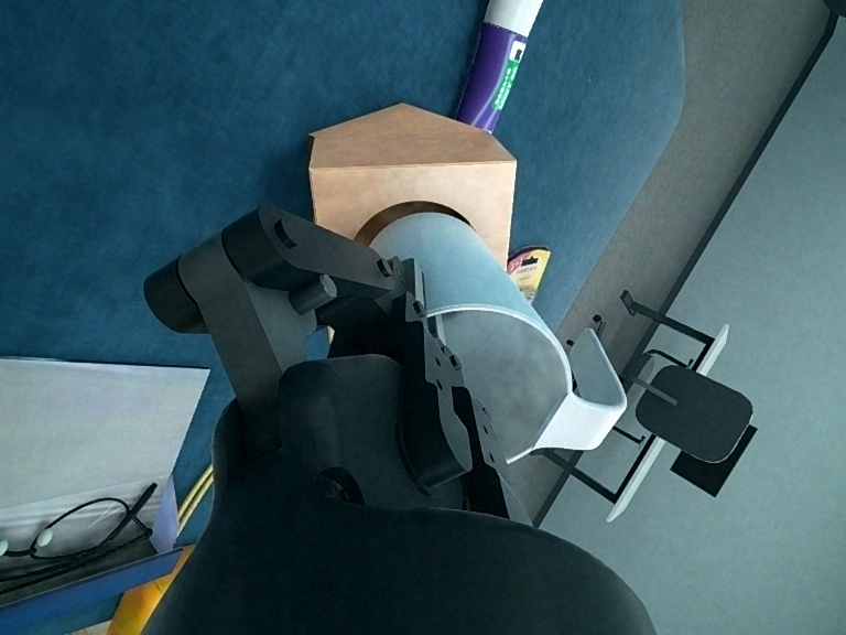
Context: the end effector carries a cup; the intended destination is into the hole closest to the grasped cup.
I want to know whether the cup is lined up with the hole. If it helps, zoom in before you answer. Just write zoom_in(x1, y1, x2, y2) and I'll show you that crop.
zoom_in(240, 60, 550, 370)
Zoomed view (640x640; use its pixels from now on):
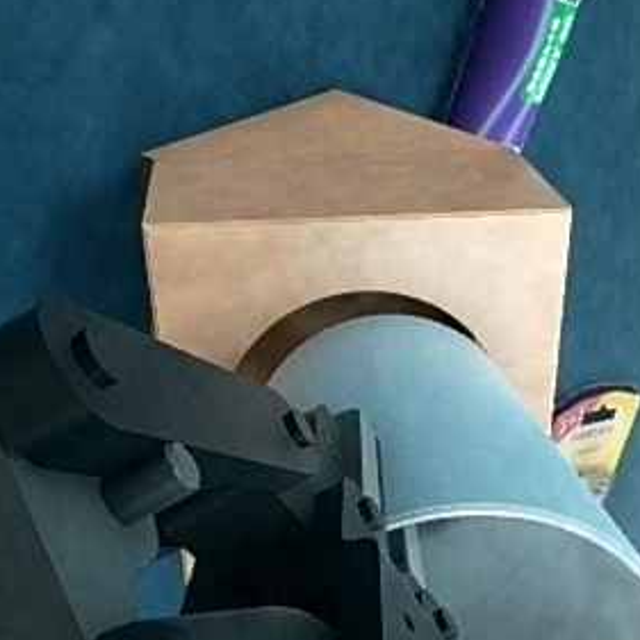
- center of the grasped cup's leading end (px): (383, 435)
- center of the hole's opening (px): (364, 426)
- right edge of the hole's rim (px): (501, 390)
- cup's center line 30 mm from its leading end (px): (399, 495)
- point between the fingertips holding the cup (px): (331, 489)
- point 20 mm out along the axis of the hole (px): (374, 465)
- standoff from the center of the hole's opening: 0.5 mm
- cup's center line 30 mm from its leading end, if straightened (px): (400, 495)
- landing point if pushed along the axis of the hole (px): (383, 434)
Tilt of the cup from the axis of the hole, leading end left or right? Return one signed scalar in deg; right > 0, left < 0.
0.5
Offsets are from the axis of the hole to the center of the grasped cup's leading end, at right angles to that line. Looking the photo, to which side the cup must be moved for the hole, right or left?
Left
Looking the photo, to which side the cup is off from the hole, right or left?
Right
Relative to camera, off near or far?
Far
